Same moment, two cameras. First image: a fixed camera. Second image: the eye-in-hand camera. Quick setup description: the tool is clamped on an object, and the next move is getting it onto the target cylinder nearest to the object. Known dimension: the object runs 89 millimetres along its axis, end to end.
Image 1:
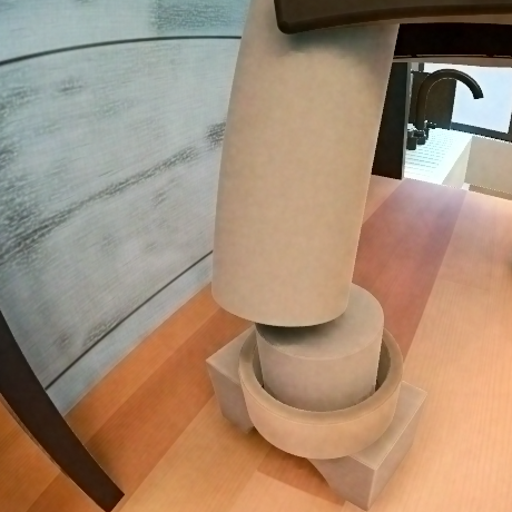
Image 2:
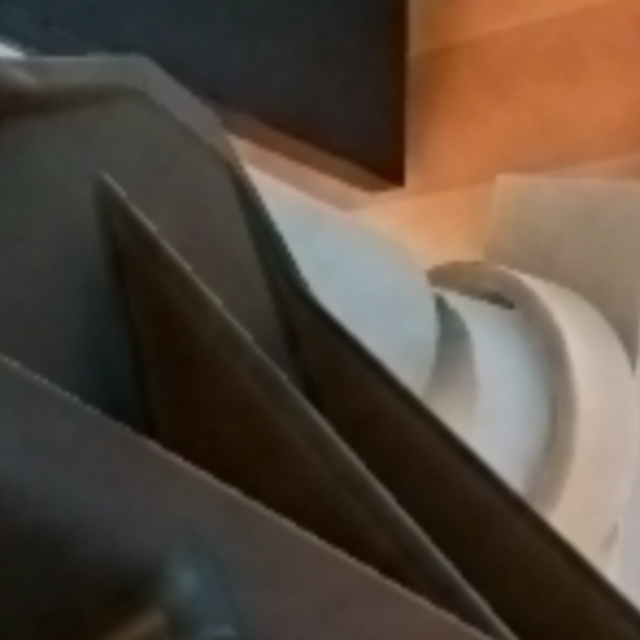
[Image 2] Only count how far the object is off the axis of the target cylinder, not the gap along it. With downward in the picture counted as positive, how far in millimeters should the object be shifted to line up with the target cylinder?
+5.9 mm
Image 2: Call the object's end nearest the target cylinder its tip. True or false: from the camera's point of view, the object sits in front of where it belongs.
False
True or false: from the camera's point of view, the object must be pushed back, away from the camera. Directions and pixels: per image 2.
False
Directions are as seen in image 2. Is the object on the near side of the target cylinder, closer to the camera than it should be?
No
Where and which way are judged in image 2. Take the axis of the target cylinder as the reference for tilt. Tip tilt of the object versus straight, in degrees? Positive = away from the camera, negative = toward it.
+15°
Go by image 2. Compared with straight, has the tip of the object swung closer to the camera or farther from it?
farther
